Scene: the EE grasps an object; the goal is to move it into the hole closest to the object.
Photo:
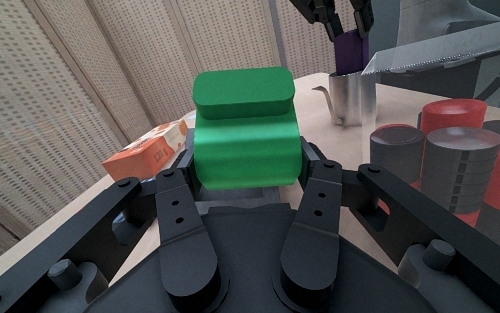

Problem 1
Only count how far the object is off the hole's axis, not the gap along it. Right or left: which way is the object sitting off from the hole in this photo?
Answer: right
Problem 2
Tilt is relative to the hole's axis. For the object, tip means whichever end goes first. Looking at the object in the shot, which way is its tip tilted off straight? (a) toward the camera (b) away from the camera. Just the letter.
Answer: b
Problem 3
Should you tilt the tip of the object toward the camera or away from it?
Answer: toward
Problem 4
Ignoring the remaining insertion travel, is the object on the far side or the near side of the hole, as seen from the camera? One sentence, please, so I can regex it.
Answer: It is on the near side.
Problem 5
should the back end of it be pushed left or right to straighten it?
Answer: right
